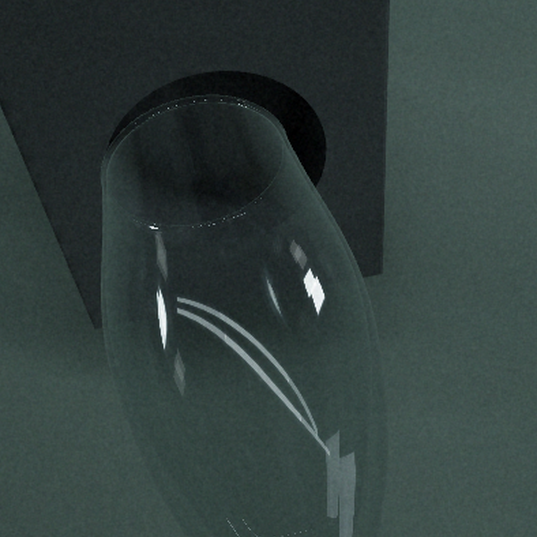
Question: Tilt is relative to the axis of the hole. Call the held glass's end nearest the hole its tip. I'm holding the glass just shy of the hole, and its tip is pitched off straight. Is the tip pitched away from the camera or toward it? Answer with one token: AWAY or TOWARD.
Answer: TOWARD

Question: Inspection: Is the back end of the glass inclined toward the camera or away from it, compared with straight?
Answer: The back end is inclined 8° away from the camera.

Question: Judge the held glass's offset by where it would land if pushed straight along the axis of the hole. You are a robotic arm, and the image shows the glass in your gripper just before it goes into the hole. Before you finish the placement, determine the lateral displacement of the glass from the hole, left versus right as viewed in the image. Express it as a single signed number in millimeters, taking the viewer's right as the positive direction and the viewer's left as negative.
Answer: -5 mm

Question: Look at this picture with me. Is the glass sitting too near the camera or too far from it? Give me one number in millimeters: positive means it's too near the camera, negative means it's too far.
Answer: +5 mm

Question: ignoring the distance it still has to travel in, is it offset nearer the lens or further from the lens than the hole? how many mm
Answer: nearer the lens, 5 mm

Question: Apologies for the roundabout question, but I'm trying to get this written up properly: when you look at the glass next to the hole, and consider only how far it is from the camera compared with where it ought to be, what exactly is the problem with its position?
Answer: It's too close to the camera

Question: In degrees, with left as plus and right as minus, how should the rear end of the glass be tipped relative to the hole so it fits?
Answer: +3°

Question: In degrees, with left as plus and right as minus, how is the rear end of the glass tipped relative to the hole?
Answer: -3°

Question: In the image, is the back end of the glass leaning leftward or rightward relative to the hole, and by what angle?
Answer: Rightward, 3°
